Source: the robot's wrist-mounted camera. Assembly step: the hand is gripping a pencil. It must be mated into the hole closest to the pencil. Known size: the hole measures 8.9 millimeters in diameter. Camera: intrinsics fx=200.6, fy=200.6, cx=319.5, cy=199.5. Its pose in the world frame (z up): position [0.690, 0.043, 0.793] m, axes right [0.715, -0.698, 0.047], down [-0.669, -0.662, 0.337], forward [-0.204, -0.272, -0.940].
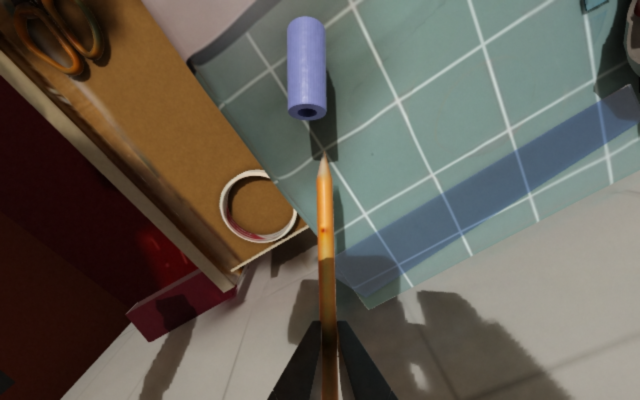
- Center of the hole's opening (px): (307, 112)
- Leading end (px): (323, 150)
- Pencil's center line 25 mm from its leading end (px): (324, 202)
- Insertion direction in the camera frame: [-0.01, -1.00, 0.00]
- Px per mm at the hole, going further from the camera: 1.0
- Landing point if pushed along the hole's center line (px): (323, 117)
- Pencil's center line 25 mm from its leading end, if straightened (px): (324, 202)
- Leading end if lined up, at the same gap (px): (307, 147)

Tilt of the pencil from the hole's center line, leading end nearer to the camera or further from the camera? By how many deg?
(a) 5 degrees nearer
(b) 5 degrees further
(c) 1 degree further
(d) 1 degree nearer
b

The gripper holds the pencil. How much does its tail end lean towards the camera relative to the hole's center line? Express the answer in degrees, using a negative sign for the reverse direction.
5

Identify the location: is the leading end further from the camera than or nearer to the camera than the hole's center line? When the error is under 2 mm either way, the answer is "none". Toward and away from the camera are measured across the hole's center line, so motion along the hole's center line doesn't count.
Further

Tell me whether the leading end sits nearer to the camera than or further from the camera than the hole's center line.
Further

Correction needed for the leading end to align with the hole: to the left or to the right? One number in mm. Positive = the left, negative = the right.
7

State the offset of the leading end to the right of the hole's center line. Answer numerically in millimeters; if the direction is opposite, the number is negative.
7

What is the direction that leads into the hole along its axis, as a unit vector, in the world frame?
[0.66, 0.67, -0.34]

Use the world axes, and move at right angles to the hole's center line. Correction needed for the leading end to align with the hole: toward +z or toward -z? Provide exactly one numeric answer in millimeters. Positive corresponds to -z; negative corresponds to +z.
-4

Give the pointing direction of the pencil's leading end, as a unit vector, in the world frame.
[0.63, 0.65, -0.42]

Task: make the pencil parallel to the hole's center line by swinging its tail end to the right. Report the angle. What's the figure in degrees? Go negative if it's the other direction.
-1
